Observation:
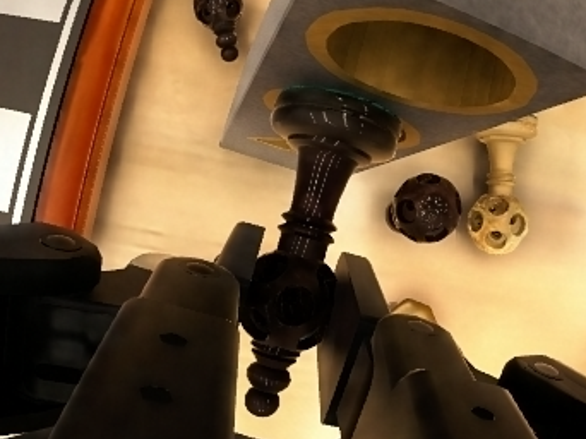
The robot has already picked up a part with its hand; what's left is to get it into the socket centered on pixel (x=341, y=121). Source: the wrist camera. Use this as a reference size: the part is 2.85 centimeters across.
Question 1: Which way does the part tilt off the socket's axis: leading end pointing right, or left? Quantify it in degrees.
Right, 0.4°
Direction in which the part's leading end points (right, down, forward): [0.27, -0.95, 0.16]
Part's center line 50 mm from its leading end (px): (278, 335)
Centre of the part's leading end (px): (341, 109)
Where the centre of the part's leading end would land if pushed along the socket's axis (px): (343, 100)
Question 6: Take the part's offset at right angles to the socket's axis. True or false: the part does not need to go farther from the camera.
False
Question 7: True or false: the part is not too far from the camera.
True
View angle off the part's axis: 74.5°
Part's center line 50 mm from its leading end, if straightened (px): (279, 336)
